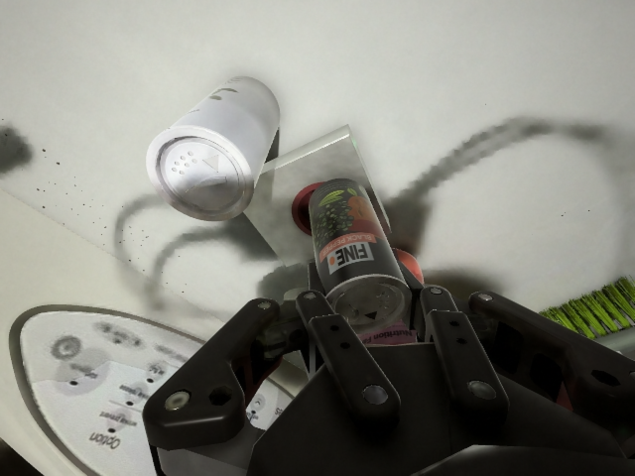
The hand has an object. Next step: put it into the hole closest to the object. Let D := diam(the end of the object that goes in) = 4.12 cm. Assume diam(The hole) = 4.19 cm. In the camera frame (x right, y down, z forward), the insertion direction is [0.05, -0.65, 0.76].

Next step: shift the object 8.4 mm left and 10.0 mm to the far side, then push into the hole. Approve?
No. Swing the object's back end 8 degrees left, pivoting on its leading end. Then make that move, and slide it straight in.
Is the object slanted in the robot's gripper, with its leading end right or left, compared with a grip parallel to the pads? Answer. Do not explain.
Left
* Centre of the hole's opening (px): [326, 212]
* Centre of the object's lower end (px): [338, 205]
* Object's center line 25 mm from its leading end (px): [344, 227]
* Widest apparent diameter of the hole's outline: 58 px
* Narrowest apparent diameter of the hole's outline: 47 px
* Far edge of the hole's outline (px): [326, 235]
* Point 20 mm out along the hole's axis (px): [325, 230]
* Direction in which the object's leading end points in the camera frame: [-0.09, -0.63, 0.77]
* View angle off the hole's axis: 36 degrees
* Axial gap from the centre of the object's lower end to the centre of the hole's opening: 4.6 mm
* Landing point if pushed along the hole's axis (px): [338, 201]
